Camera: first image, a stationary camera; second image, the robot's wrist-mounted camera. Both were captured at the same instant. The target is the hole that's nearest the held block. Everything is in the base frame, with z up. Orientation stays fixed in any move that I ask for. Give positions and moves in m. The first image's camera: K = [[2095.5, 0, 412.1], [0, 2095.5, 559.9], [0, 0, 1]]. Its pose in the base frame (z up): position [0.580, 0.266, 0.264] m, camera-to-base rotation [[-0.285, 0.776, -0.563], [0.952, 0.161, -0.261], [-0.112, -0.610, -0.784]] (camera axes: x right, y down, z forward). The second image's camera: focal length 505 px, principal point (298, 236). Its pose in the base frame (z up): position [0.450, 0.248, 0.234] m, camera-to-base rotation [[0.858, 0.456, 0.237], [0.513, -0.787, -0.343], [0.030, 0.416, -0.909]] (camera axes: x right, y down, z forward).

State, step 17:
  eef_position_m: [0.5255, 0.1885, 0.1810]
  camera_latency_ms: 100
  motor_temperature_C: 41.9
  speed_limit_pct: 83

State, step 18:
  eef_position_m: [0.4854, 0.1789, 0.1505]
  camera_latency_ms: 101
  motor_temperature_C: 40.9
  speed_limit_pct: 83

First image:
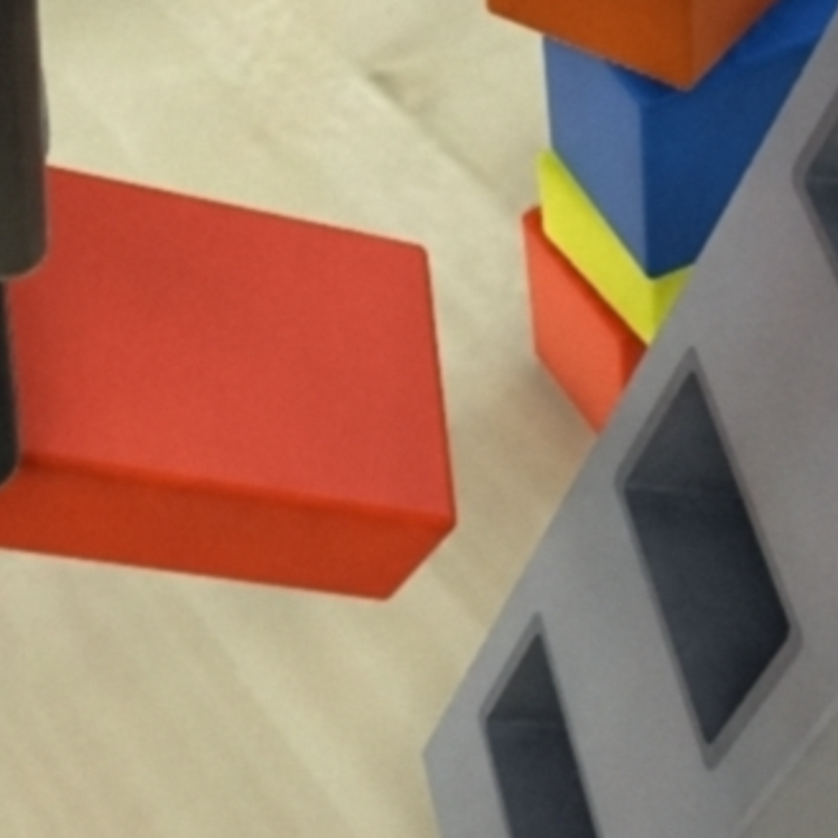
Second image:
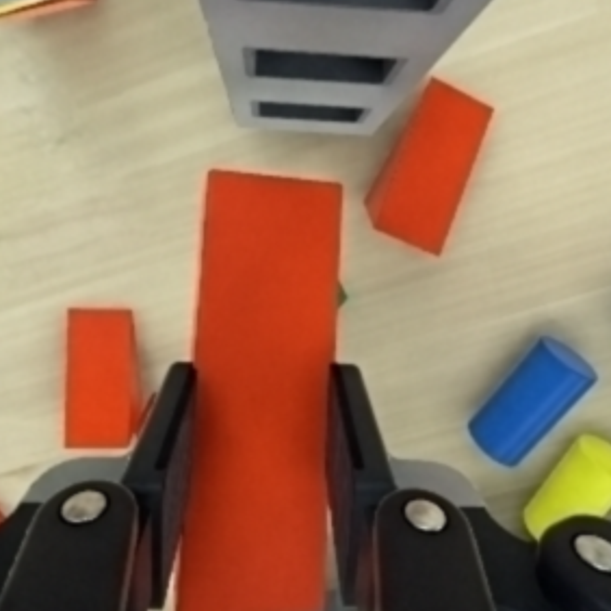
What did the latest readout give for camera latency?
101 ms

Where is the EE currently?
[0.4854, 0.1789, 0.1505]
